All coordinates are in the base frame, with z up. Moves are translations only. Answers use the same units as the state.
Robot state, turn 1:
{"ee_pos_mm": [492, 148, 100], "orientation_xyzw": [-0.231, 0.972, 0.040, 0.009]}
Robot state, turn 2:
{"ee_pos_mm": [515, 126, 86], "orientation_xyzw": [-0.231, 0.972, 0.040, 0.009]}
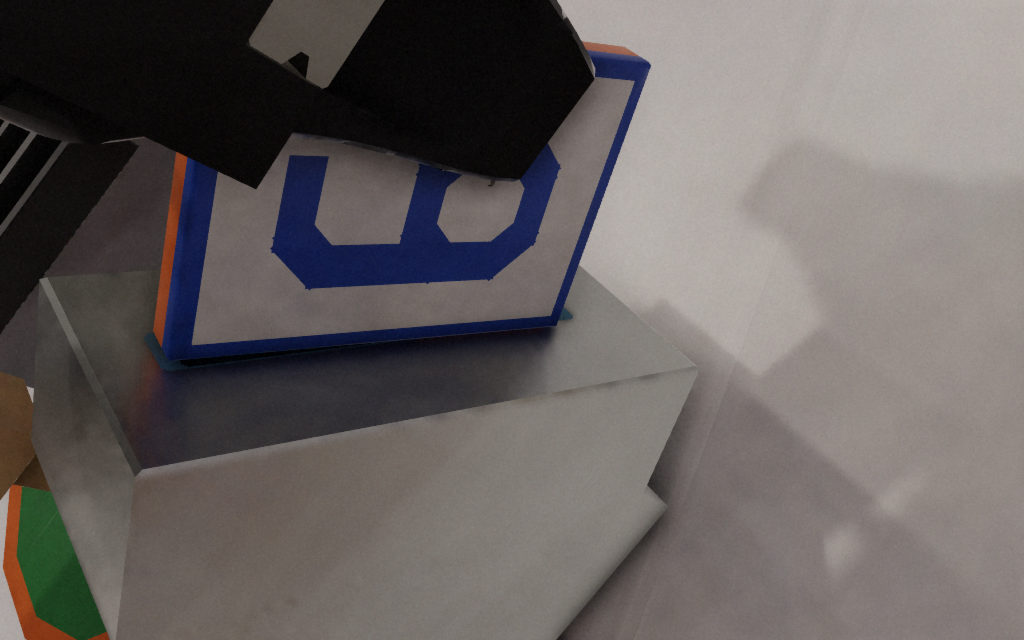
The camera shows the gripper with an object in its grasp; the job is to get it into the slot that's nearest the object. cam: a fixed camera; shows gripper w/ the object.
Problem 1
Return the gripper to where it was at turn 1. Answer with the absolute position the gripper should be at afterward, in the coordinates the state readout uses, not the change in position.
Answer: [492, 148, 100]
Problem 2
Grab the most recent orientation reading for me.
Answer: [-0.231, 0.972, 0.040, 0.009]
